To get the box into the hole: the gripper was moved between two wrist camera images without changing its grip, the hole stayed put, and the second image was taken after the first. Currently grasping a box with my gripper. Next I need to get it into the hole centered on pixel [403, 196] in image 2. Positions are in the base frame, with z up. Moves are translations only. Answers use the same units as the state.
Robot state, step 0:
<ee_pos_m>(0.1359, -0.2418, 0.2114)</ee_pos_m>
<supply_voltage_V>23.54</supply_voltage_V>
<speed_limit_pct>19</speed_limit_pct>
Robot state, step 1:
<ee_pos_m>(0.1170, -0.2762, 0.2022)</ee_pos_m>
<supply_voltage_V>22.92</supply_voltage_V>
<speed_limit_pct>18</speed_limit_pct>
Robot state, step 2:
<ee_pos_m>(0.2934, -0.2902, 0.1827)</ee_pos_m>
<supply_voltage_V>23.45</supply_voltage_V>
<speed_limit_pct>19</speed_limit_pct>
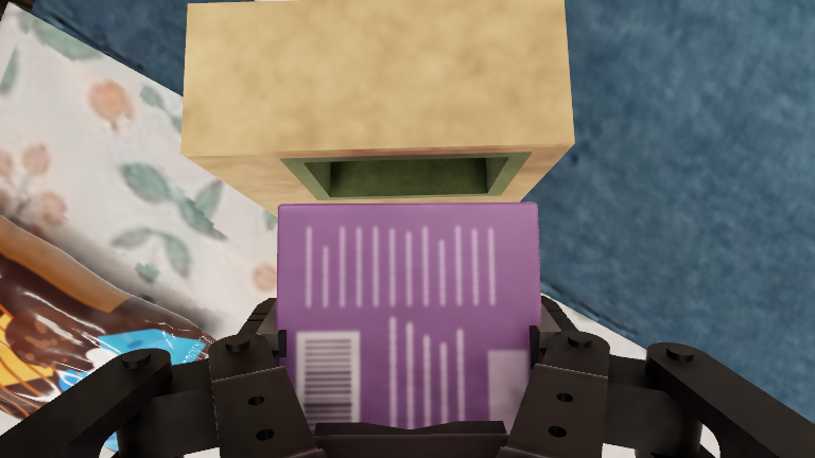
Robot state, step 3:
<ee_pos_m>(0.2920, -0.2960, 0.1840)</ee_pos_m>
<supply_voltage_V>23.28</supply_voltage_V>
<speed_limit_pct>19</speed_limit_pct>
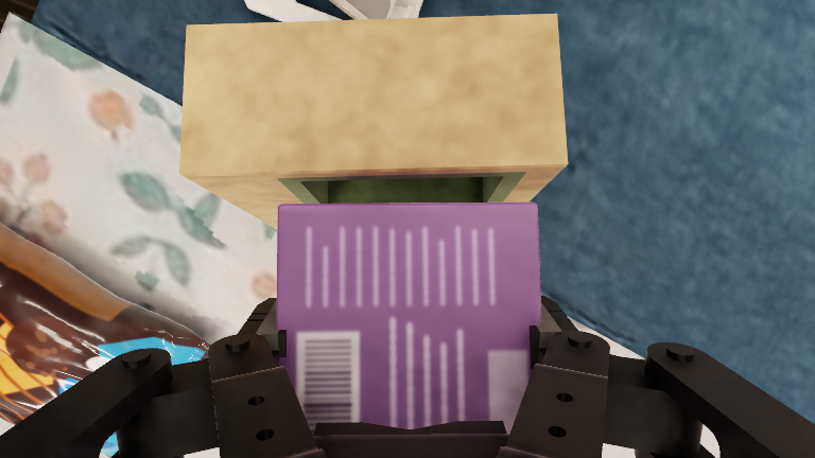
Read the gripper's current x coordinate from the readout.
0.2920 m
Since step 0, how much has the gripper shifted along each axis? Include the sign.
(0.1561, -0.0542, -0.0274)
